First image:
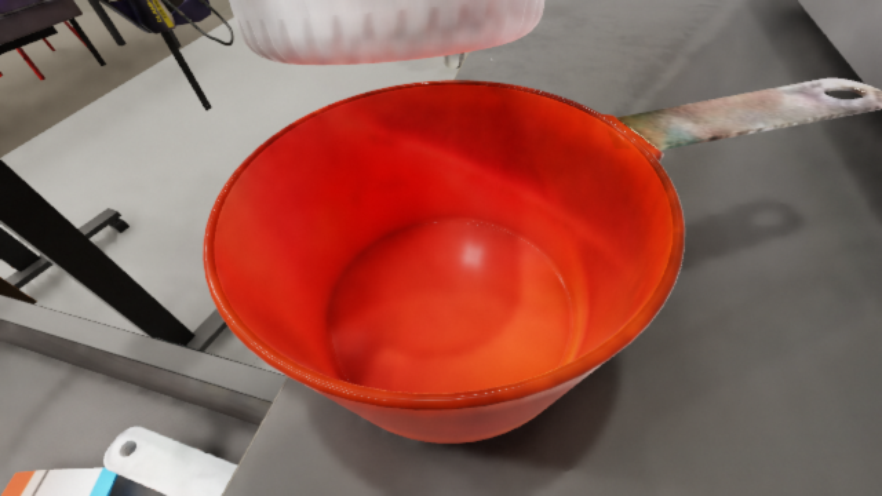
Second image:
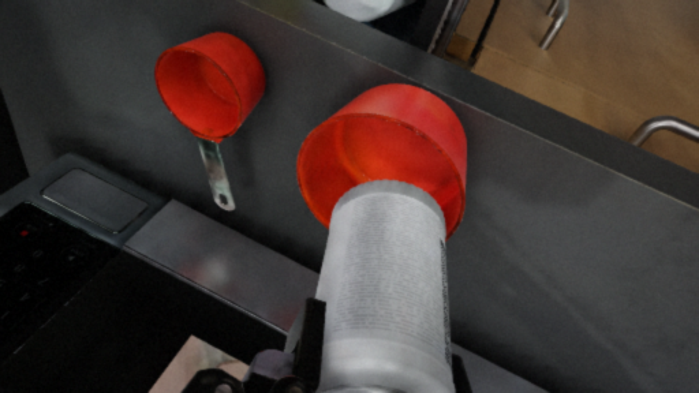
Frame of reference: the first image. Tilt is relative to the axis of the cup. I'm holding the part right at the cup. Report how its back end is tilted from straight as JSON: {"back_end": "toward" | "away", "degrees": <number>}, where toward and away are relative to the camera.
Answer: {"back_end": "away", "degrees": 14}
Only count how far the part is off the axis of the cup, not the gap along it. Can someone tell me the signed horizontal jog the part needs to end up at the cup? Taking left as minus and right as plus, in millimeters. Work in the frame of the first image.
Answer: +4 mm
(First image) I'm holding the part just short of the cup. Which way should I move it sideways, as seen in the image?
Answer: Right.
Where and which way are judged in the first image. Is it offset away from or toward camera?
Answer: Away
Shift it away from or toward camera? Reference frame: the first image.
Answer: Toward
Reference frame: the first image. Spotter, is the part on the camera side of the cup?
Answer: No
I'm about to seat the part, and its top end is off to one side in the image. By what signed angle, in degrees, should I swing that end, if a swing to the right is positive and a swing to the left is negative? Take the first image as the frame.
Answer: -2°
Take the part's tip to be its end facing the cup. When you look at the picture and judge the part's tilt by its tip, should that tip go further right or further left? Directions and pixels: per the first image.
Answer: The tip should go further right.
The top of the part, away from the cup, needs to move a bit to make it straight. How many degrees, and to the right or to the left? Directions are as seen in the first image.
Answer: 2° to the left
